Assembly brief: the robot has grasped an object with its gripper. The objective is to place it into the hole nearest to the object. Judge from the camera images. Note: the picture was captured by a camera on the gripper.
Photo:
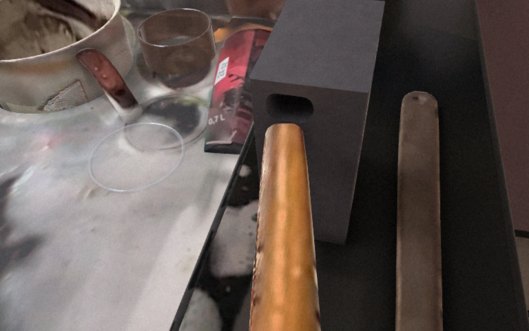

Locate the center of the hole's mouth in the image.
[289, 108]

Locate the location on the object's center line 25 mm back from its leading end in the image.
[284, 202]

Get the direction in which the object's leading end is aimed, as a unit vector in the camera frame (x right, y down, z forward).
[0.03, -0.77, 0.64]

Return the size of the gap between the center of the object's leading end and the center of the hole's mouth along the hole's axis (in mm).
7.1

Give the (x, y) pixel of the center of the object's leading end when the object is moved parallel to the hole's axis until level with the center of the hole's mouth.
[289, 116]

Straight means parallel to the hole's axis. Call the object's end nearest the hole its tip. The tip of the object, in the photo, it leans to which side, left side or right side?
left

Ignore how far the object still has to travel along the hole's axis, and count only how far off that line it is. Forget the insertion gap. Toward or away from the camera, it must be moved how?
Toward the camera

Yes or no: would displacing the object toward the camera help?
Yes
